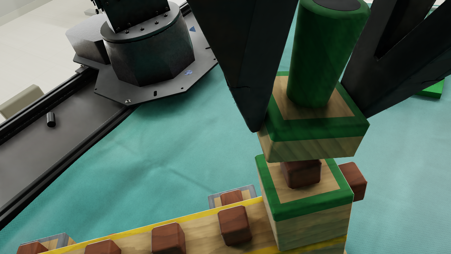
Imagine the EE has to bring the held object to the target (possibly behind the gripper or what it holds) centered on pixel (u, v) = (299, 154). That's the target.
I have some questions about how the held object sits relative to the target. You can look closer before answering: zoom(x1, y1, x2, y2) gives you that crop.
zoom(210, 0, 440, 230)
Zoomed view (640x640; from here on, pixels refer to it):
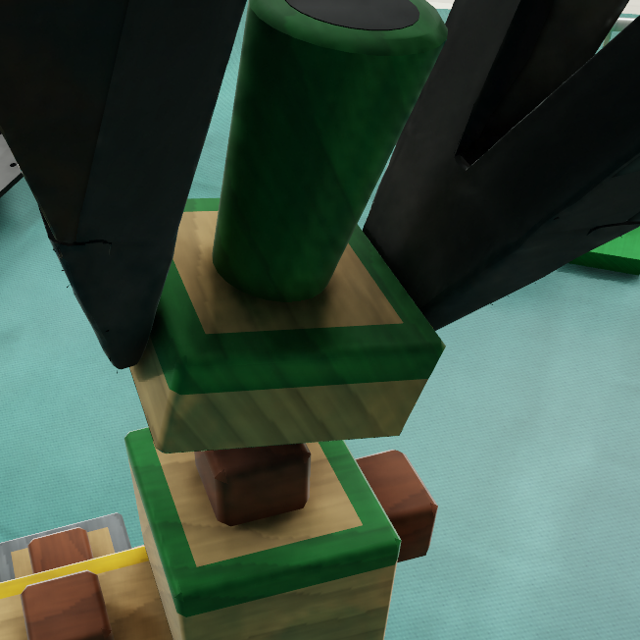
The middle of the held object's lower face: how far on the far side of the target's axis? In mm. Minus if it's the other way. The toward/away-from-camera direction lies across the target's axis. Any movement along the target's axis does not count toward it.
4
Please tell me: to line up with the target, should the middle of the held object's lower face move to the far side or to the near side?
Near side
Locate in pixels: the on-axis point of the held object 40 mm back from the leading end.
(328, 73)
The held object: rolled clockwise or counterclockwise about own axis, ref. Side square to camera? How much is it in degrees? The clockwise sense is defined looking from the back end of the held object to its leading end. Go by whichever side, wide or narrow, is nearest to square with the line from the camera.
Counterclockwise, 29.5 deg
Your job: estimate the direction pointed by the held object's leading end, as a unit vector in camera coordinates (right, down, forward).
[-0.07, 0.73, 0.68]
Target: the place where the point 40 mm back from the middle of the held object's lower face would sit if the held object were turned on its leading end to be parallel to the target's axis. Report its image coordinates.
(229, 81)
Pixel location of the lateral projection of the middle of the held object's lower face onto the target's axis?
(247, 379)
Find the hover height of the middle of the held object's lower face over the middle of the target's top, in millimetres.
10 mm
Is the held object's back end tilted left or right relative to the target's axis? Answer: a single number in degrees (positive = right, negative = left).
14.2
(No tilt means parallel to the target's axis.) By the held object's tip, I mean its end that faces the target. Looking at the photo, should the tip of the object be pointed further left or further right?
It should be pointed further right.
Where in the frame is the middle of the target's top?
(249, 430)
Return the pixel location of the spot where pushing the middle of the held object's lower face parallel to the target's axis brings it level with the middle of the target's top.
(243, 411)
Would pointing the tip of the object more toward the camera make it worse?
Yes
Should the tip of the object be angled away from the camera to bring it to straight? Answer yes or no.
yes
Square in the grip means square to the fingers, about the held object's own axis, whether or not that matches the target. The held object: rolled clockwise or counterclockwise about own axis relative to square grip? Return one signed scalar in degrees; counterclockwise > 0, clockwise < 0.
0.1
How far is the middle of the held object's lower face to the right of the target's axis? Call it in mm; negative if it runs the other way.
-1
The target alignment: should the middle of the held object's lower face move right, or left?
Right
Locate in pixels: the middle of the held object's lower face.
(241, 360)
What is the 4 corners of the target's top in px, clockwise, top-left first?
(190, 409), (276, 387), (311, 453), (218, 477)
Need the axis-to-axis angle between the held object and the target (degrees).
14.5 deg
